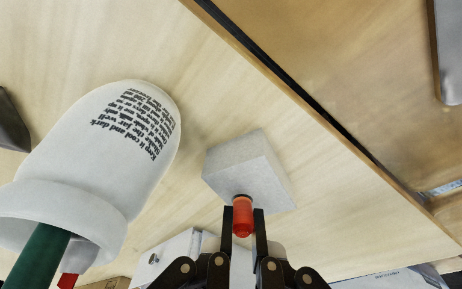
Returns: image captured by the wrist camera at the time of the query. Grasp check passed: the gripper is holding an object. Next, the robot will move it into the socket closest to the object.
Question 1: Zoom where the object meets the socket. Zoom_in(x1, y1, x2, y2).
zoom_in(200, 150, 300, 250)
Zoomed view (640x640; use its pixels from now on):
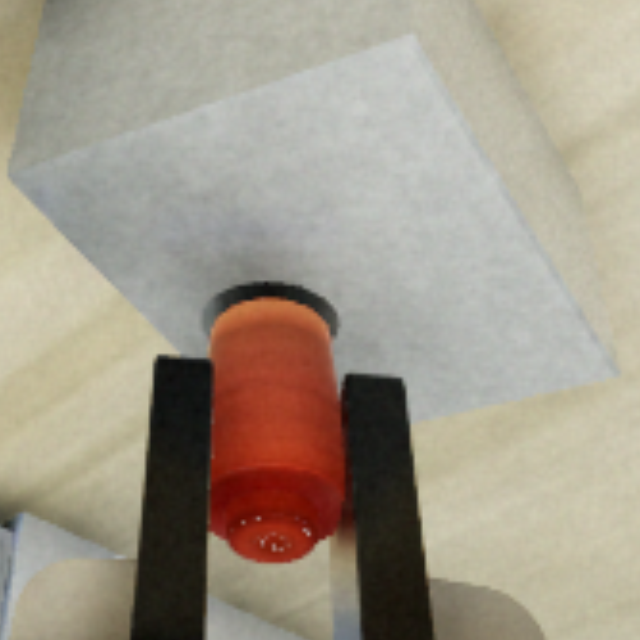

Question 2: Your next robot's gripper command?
Swing the object's tail end 4° away from the viewer, pivoting on its leading end. Shift the object 5.9 mm away from the viewer. Then slide it straight in.
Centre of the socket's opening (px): (269, 323)
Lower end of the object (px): (270, 335)
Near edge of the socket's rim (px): (270, 281)
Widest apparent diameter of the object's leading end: 121 px
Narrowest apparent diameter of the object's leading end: 75 px
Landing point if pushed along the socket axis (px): (270, 298)
